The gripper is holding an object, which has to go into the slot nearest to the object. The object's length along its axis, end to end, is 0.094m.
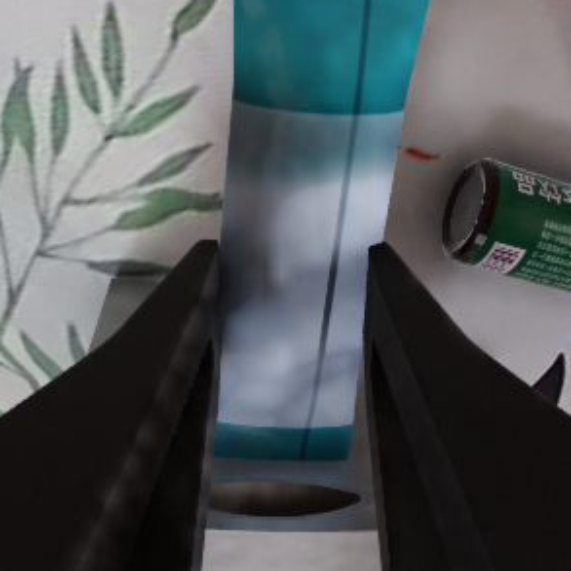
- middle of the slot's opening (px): (271, 499)
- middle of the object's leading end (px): (276, 458)
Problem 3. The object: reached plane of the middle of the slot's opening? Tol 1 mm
yes
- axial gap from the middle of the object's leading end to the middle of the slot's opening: 0.8 mm
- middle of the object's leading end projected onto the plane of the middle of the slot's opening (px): (275, 461)
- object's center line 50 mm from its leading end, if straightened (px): (297, 221)
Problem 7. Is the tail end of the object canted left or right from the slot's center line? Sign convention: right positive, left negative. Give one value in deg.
+1
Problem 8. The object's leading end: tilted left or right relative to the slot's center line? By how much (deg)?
left, 1 degree
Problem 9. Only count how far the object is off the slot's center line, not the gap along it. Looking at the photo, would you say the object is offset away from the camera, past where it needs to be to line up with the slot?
Yes
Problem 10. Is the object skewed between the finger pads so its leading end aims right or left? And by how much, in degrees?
left, 5 degrees
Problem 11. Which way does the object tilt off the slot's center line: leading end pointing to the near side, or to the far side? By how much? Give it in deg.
far side, 4 degrees
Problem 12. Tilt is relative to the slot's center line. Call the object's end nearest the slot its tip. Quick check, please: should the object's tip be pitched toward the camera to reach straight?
Yes
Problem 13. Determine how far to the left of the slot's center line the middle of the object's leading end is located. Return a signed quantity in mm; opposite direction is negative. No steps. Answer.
-0.1
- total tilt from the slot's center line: 4 degrees
